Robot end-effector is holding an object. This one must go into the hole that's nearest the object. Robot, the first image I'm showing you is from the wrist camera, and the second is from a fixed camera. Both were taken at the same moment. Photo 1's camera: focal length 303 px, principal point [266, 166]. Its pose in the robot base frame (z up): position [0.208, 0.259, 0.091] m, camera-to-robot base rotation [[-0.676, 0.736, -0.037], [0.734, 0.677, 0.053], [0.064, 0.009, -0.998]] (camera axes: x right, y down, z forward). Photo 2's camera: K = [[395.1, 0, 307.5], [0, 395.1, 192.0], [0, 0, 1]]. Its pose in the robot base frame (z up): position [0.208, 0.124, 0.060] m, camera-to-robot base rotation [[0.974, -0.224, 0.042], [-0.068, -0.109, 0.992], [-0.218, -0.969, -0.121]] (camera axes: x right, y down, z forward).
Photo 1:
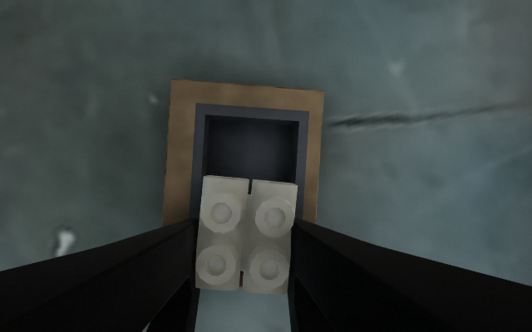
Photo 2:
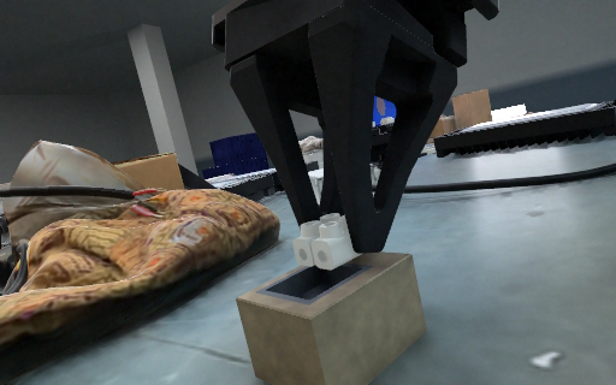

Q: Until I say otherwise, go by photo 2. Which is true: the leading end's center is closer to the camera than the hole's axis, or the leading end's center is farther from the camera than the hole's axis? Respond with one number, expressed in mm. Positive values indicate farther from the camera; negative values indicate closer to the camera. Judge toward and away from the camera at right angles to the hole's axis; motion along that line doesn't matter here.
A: +9
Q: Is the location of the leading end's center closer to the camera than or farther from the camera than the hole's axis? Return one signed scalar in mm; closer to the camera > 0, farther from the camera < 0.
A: -9
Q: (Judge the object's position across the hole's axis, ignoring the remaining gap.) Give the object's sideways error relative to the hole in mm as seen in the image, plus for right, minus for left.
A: +10 mm
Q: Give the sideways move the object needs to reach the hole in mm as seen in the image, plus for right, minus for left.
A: -10 mm
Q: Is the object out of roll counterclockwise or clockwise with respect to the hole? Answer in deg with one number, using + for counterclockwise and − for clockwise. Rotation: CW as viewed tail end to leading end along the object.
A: -2
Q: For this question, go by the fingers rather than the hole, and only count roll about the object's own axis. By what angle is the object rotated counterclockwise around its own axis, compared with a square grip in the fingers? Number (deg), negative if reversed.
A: -5
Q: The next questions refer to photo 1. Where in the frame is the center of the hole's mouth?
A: [249, 170]
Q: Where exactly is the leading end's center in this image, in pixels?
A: [246, 226]
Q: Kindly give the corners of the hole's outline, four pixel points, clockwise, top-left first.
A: [205, 114], [299, 121], [292, 224], [198, 220]
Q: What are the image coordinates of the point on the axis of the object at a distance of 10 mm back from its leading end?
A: [245, 236]
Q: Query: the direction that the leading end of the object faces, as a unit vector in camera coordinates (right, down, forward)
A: [-0.05, -0.01, 1.00]
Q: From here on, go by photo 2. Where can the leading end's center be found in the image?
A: [337, 256]
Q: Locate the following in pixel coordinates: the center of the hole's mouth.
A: [314, 279]
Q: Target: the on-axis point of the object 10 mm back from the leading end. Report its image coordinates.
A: [332, 231]
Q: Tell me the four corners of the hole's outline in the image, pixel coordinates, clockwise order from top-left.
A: [264, 290], [317, 263], [363, 268], [309, 300]
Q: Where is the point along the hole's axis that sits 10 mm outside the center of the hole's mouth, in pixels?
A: [308, 252]
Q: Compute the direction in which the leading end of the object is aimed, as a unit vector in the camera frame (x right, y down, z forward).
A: [0.21, 0.97, 0.13]
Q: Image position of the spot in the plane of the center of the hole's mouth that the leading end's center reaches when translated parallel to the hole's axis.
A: [339, 265]
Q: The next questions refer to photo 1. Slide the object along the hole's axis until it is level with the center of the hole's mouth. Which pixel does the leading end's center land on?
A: [246, 223]
